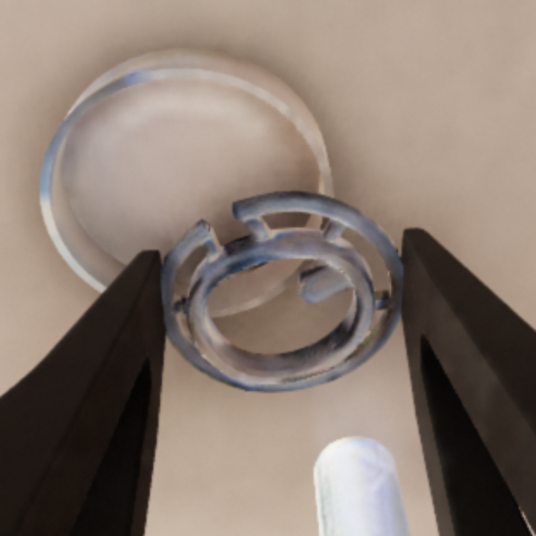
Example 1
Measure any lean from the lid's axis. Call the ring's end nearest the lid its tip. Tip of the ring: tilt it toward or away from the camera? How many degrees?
Away, 4°

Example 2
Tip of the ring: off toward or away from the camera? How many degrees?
Toward, 4°

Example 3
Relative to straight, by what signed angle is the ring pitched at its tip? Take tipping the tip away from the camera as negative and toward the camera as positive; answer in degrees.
+4°

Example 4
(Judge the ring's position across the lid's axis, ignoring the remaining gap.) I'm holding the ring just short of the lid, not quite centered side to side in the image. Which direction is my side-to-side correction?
Leftward.

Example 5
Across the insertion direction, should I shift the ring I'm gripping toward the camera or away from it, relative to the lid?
I should shift it toward the camera.

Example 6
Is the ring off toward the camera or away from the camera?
away from the camera
